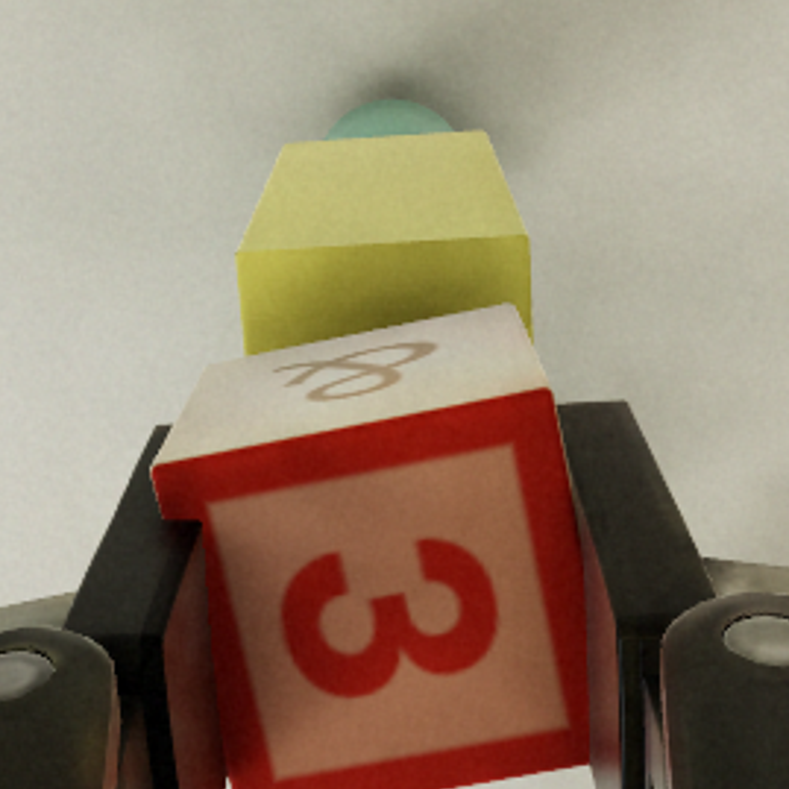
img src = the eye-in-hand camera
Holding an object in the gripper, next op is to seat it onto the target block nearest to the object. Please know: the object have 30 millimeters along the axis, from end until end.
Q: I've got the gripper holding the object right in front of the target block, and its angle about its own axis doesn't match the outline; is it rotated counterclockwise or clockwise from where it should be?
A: It's rotated 8° counterclockwise from where it should be.
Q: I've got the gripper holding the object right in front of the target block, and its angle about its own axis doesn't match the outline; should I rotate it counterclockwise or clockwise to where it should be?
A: Rotate it 8° clockwise.
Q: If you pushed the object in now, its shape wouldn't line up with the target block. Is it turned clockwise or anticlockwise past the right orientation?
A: It's turned anticlockwise past it.
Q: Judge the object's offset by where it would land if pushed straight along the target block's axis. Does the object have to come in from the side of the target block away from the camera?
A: Yes
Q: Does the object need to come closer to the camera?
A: Yes.
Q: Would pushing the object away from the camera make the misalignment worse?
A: Yes
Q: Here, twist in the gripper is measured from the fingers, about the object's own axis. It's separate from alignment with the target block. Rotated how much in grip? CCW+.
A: +8°
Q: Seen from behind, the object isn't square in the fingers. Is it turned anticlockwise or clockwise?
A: anticlockwise
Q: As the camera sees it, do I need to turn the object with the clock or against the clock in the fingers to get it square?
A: with
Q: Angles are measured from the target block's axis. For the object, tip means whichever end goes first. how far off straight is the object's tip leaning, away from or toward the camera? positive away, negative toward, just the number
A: +5°
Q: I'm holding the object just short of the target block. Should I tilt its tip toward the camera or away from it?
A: Toward the camera.
